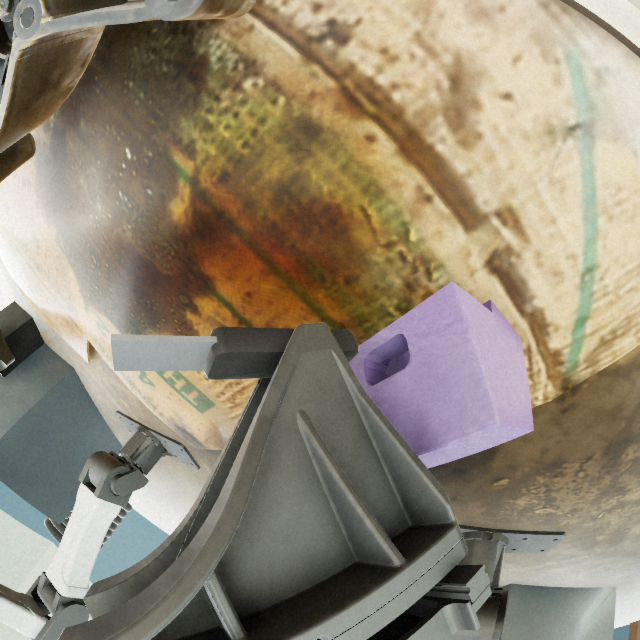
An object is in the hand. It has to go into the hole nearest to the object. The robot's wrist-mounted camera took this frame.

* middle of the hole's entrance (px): (385, 360)
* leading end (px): (347, 352)
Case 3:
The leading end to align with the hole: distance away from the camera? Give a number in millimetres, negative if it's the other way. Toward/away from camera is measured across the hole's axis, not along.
-9.3
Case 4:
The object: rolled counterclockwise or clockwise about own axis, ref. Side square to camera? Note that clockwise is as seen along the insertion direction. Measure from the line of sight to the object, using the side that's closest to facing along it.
counterclockwise
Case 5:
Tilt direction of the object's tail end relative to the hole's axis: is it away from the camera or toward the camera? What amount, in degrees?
toward, 3 deg
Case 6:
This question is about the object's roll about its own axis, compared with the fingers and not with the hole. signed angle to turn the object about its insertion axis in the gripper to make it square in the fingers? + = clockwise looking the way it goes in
+6°
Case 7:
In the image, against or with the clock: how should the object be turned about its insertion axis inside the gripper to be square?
with the clock
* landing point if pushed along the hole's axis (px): (369, 360)
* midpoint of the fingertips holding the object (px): (295, 340)
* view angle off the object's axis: 52 deg
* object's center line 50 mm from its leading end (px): (224, 354)
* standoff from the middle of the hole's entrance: 12.6 mm
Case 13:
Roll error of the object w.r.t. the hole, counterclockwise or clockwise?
counterclockwise
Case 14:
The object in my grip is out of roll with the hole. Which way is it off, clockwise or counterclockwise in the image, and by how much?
Counterclockwise, by 4°.
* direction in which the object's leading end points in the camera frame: [0.84, 0.04, 0.55]
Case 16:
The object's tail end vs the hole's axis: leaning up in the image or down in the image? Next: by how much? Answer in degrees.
down, 16 deg
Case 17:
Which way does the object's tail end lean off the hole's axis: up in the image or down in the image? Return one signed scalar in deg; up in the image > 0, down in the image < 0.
-16
